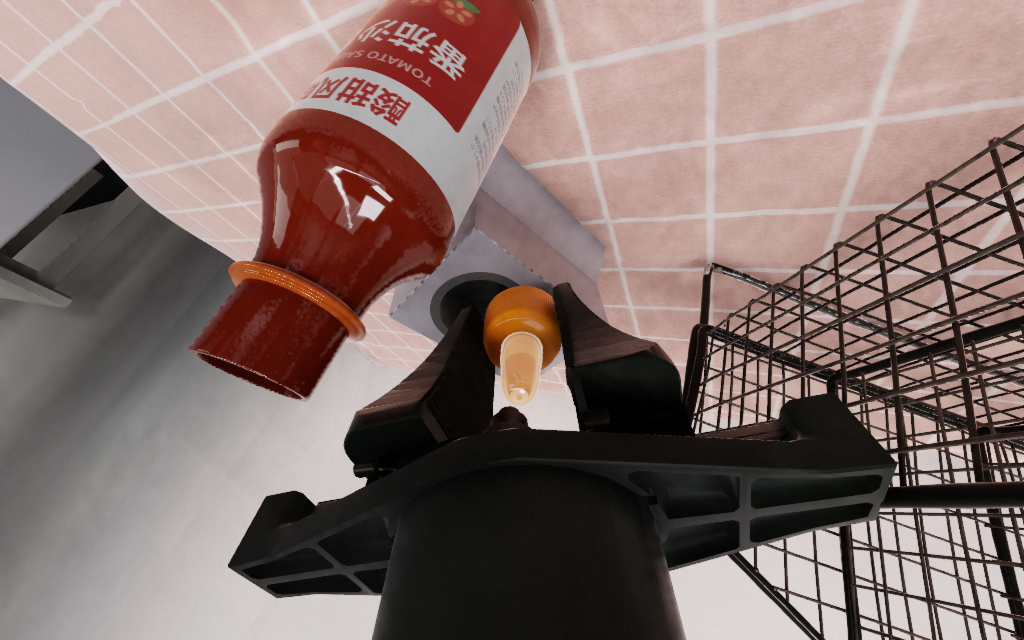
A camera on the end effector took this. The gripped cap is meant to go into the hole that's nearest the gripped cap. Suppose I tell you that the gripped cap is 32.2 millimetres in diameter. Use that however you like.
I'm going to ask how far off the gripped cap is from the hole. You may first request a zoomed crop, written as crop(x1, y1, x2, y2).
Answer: crop(390, 190, 680, 480)
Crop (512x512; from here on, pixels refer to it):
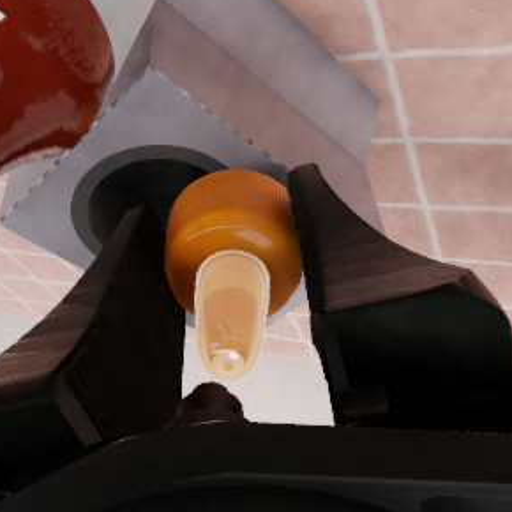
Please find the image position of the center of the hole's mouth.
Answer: x=161, y=216
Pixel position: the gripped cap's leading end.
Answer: x=235, y=229
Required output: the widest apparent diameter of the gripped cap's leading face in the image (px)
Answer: 135 px
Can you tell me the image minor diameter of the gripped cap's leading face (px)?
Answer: 117 px
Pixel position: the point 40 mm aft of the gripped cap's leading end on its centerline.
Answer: x=234, y=334
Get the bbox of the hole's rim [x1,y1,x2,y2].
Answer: [87, 158, 234, 266]
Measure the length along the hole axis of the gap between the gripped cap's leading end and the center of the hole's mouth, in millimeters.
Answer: 9.1 mm
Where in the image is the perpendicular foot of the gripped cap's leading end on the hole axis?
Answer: x=160, y=242
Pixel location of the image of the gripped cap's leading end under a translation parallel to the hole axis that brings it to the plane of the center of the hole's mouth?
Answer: x=233, y=204
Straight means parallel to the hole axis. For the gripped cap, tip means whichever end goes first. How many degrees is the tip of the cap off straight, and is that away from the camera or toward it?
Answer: 14°, away from the camera
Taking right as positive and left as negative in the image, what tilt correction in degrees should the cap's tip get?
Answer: -4°
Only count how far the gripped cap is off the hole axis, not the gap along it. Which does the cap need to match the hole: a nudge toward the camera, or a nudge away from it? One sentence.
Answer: It needs a nudge away from the camera.
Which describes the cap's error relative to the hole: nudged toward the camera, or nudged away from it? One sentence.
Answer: It's nudged toward the camera.
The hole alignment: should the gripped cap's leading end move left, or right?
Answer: left
